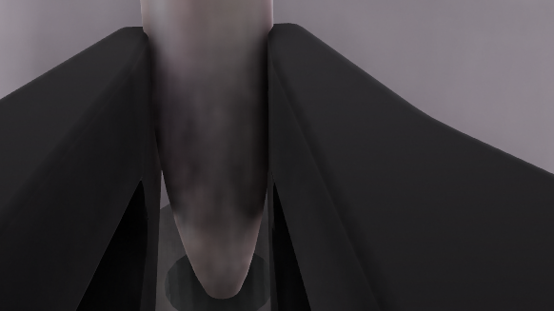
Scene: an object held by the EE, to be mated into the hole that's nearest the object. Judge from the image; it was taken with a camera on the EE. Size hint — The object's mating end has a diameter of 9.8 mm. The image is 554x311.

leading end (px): (222, 287)
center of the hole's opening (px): (219, 282)
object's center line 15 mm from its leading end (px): (215, 152)
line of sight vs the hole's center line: 47 degrees
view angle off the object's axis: 51 degrees
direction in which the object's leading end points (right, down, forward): [0.04, 0.91, 0.41]
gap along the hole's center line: 0.9 mm
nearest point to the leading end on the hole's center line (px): (218, 274)
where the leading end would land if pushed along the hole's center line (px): (223, 294)
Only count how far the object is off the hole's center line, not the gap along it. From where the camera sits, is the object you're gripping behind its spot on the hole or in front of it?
In front
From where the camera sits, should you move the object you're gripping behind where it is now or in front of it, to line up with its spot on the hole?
Behind
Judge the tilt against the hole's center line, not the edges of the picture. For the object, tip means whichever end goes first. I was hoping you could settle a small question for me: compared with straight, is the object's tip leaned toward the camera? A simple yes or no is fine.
Yes
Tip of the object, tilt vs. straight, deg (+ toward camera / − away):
4°
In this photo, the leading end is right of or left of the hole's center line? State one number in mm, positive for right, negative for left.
0.3
